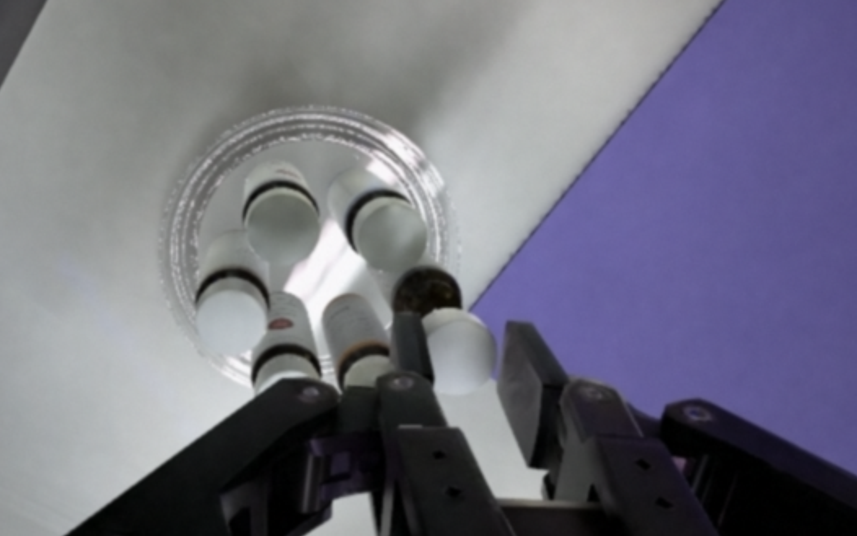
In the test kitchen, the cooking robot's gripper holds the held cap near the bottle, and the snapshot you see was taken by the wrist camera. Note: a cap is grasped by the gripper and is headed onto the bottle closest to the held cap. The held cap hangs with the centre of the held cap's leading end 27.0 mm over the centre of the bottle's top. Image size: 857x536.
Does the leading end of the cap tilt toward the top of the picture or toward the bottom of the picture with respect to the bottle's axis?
down
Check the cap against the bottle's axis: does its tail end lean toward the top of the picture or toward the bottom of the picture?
up
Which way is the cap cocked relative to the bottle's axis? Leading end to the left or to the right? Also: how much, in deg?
3° right
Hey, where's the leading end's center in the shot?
(447, 342)
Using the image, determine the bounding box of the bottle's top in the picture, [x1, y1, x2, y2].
[407, 285, 462, 338]
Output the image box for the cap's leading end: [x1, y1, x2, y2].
[411, 307, 482, 377]
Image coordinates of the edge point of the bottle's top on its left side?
(407, 313)
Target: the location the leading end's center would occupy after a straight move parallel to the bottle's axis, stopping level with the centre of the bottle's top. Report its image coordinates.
(423, 311)
